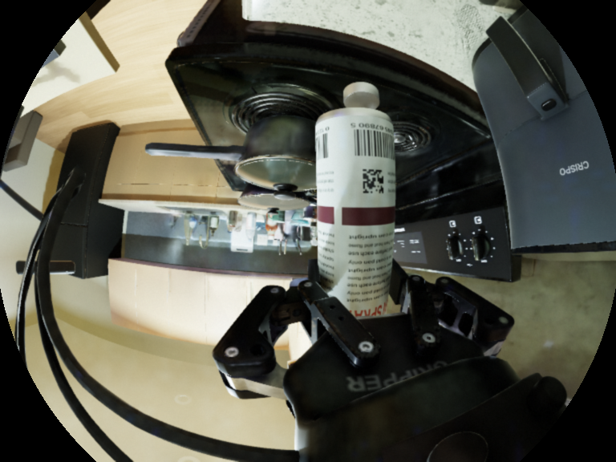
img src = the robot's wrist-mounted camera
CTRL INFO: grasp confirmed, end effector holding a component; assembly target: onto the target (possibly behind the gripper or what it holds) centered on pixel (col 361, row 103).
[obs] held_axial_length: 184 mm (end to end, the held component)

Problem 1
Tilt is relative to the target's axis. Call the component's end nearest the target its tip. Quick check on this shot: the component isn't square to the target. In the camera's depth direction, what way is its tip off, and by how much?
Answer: Toward the camera, 16°
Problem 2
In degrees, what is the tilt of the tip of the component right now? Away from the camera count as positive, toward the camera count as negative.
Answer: -16°
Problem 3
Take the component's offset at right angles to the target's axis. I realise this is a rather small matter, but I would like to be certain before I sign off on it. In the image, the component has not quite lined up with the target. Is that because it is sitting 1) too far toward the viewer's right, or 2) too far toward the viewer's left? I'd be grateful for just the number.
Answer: 2
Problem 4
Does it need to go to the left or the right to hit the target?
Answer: right
